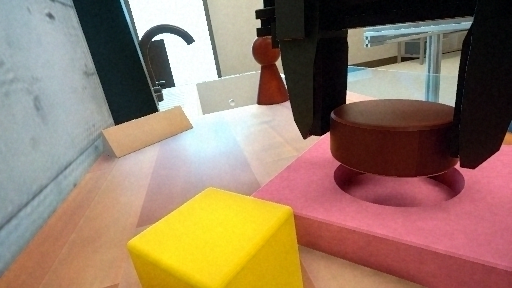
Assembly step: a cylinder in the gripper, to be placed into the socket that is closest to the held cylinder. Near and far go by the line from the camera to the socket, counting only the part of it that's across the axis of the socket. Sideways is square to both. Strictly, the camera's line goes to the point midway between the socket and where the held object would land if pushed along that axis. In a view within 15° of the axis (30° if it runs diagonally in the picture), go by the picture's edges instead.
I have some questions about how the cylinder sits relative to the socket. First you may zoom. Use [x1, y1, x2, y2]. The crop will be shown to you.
[242, 0, 512, 270]
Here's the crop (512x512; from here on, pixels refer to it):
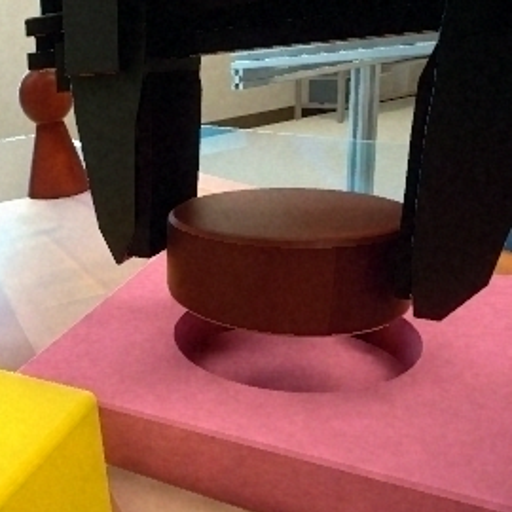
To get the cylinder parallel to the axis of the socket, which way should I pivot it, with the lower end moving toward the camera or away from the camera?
away
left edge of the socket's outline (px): (174, 326)
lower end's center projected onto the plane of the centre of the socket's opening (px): (279, 333)
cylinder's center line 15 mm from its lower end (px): (284, 217)
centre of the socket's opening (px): (287, 330)
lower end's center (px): (279, 292)
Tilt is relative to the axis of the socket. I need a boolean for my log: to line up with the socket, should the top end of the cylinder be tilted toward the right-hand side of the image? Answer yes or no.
no
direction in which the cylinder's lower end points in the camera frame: [0.09, 0.94, 0.33]
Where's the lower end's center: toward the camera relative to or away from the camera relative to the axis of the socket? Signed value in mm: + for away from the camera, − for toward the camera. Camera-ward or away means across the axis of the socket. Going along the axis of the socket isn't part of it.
-1.1
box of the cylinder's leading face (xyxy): [168, 258, 409, 341]
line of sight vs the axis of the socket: 63 deg
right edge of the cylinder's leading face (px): (408, 301)
